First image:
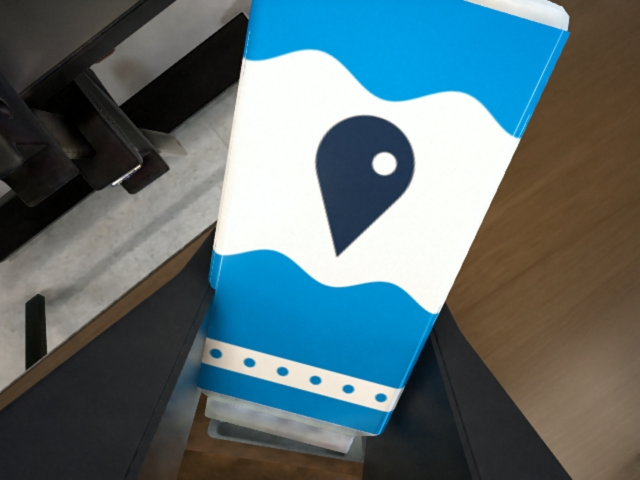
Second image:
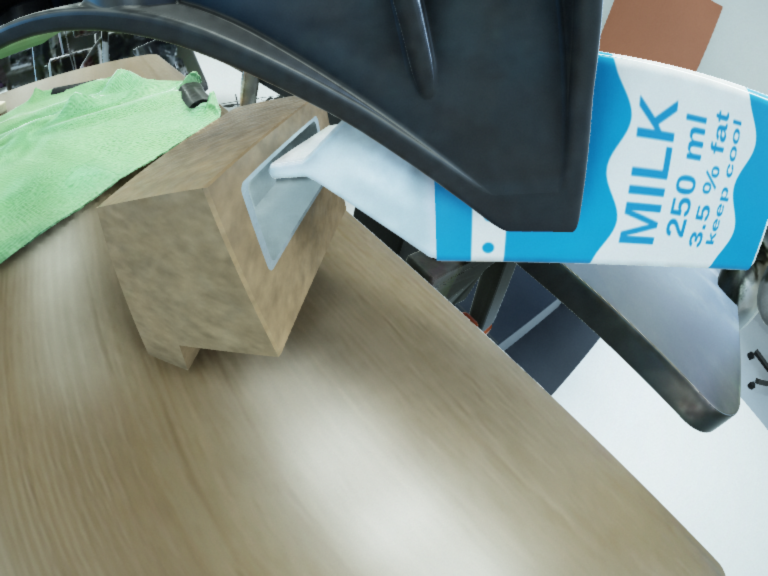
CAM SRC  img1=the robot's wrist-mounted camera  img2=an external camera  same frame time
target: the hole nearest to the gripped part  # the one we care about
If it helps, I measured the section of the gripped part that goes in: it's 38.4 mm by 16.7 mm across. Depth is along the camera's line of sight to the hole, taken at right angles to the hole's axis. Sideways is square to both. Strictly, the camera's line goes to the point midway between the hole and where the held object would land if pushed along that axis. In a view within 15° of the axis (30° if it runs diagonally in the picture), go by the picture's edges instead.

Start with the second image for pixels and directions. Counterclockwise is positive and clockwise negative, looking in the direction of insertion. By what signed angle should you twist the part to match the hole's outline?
+7°

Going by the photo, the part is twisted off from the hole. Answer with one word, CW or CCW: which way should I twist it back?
CCW

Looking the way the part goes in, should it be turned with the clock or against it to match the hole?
Against it

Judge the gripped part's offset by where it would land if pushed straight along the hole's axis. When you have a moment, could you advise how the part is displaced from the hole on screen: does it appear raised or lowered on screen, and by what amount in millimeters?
Raised, 7.6 mm

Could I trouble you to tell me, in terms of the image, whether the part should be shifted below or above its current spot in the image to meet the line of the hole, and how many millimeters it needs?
Below, 7.6 mm

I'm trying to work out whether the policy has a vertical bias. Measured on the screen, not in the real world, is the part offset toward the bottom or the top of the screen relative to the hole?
Top

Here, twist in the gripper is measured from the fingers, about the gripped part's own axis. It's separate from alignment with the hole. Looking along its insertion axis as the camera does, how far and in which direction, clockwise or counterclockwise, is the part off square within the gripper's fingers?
It's 6° clockwise off square in the fingers.

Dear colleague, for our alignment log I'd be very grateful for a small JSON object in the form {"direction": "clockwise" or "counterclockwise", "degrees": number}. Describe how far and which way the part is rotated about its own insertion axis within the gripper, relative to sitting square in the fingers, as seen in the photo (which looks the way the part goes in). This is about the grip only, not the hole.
{"direction": "clockwise", "degrees": 6}
